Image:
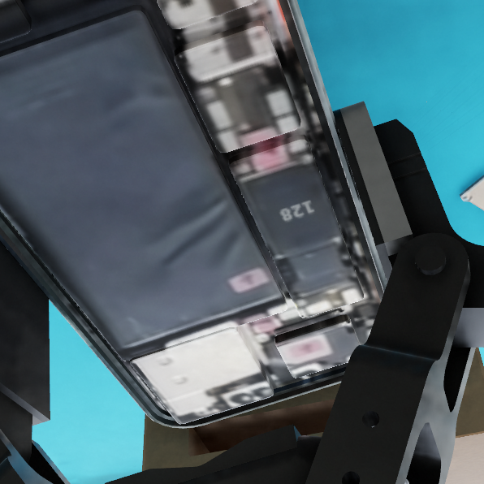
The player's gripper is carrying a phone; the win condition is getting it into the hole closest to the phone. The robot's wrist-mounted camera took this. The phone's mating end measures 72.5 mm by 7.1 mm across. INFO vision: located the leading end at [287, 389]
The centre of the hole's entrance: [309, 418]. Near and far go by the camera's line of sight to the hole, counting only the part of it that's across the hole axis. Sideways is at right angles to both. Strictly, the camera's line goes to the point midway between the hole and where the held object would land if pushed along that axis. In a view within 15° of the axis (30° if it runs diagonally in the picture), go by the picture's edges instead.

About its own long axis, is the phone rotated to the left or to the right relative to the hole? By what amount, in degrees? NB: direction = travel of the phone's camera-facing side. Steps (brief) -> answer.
Across its leading end, its midline runs from [188, 420] to [388, 358]
Matched to the hole, that would run from [187, 412] to [389, 366]
So it's rolled about 5° to the right
So: 5° right
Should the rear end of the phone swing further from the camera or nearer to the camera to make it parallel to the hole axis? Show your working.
Leading end at [287, 389]
50 mm back along its center line: [224, 279]
If it were straight, that would be at [239, 283]
The difference has a component of 10.0 px further from the camera
At about 3.22 px/mm, that's 10.0 / 3.22 = 3.1 mm
Its rear end leans asin(3.1 / 50) = 4° that way, so its leading end points nearer to the camera
So: nearer
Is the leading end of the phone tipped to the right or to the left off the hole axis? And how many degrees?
3° right
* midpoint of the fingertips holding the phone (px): [179, 189]
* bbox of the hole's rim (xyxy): [188, 381, 436, 456]
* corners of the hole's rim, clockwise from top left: [188, 426], [429, 381], [436, 411], [188, 456]
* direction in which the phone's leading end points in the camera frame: [0.26, 0.64, 0.72]
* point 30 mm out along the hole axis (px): [287, 367]
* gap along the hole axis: 21.8 mm
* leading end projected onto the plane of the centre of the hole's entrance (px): [303, 425]
